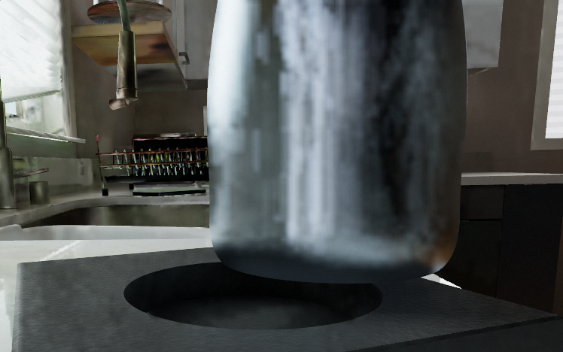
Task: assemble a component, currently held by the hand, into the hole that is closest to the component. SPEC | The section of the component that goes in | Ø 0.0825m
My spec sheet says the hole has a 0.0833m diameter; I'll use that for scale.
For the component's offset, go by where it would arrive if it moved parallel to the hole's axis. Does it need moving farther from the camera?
No.
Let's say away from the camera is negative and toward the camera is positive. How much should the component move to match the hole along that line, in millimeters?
+19 mm
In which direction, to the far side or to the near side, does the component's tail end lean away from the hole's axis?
Far side
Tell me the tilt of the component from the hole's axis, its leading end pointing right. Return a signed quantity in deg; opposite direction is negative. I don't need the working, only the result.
0
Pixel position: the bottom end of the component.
[324, 261]
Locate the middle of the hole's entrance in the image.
[248, 286]
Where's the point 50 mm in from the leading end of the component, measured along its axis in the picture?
[326, 120]
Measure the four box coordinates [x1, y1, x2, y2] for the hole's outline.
[124, 261, 382, 329]
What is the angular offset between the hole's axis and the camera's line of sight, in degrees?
75°
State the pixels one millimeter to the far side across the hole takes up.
0.8
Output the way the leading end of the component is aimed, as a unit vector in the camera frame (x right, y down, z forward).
[0.03, 0.99, 0.13]
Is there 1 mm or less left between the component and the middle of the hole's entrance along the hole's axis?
No
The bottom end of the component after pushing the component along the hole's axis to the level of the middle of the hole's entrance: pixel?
[324, 275]
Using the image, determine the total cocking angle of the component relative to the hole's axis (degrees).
2°
